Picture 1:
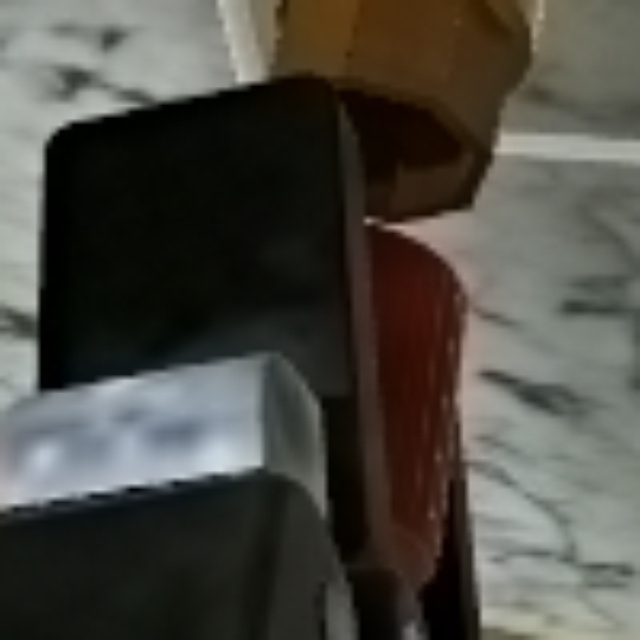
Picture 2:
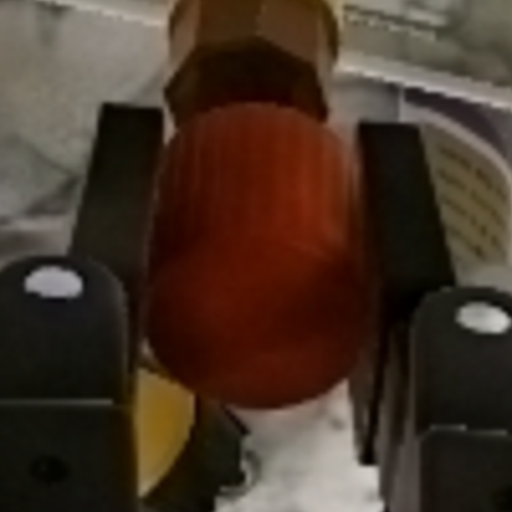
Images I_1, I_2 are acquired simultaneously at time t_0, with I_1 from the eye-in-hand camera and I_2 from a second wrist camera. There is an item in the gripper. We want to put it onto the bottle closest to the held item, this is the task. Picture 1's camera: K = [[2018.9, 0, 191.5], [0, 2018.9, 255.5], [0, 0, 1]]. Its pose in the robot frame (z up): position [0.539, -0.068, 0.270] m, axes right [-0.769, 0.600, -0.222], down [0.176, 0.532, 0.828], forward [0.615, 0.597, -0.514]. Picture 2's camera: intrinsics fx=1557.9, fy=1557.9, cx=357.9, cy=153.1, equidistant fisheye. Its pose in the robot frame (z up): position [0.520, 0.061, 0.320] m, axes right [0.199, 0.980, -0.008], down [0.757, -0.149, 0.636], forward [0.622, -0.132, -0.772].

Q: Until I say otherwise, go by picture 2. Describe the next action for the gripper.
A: Tilt the item's tail end 8° away from the camera, pivoting on its leading end. Shift the item 2.3 mm left and 2.9 mm towards the camera. Then slide it straight on.
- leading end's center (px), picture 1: [311, 303]
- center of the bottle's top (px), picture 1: [369, 154]
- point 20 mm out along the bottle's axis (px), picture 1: [319, 382]
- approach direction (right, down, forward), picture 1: [0.22, -0.83, 0.51]
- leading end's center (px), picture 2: [259, 195]
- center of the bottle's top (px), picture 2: [246, 103]
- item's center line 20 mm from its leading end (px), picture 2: [254, 307]
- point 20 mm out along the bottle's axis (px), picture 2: [234, 223]
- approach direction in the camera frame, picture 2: [0.01, -0.64, 0.77]
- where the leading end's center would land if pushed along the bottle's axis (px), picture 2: [265, 126]
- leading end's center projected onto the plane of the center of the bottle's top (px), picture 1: [341, 173]
